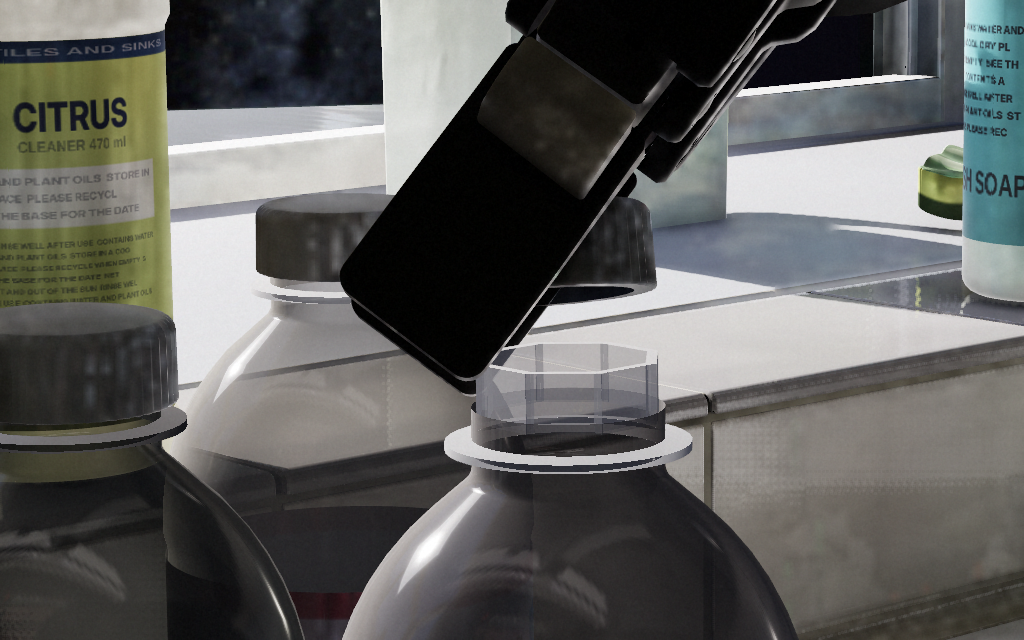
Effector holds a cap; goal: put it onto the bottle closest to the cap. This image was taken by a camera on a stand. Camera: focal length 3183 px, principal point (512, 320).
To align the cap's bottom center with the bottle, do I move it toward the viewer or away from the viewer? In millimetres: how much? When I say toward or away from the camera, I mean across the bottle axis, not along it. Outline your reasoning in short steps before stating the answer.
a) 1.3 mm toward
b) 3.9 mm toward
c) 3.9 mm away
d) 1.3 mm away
Bottom at (541, 297), bottle at (567, 356)
Gap along the axis ≈ 7.1 mm
Pushed straight on, it lands at (542, 351)
Its miss has a component of 5.4 px away from the viewer
Scale that way ≈ 1.37 px/mm
Offset = 5.4 / 1.37 = 3.9 mm
=> b
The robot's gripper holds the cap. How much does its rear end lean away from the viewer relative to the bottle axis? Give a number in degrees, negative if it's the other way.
14
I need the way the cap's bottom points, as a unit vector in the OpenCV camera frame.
[0.07, 0.99, -0.08]
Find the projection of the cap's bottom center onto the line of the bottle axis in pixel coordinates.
(567, 301)
